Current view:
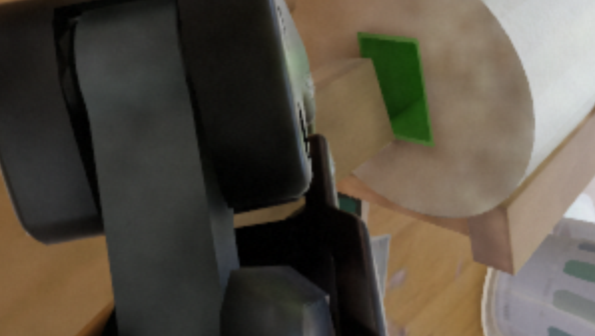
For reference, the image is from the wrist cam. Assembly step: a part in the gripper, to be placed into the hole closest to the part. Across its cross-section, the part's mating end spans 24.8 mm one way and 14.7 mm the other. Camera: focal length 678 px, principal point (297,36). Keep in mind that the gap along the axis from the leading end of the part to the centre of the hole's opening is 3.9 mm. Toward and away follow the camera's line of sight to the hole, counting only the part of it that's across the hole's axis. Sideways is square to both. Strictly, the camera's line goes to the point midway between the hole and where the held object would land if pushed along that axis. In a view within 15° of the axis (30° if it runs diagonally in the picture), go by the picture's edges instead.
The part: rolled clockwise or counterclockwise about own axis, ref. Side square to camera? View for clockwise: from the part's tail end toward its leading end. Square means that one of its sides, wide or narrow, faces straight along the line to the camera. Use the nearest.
clockwise
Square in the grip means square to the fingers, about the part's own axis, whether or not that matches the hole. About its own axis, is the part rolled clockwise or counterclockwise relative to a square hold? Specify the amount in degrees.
counterclockwise, 8 deg
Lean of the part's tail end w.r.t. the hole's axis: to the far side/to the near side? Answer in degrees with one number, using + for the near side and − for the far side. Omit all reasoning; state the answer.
0
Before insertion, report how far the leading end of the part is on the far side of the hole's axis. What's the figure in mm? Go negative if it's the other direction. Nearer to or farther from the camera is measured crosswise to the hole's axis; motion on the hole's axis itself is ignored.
+8
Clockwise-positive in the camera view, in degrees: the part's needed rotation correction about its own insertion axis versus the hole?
8°
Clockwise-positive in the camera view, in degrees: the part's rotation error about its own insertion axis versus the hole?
-8°
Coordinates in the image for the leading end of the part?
(364,98)
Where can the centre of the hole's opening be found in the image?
(394,89)
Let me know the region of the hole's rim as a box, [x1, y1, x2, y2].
[359, 36, 431, 142]
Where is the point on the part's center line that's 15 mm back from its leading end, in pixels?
(330,121)
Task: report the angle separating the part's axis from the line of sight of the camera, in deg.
48 deg
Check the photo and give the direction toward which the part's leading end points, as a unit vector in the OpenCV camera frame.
[0.68, -0.35, 0.64]
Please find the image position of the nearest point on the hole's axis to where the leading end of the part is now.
(386,94)
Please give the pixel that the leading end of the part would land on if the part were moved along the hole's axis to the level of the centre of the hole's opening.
(373,93)
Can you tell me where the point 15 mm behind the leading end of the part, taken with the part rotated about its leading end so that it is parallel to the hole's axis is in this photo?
(330,121)
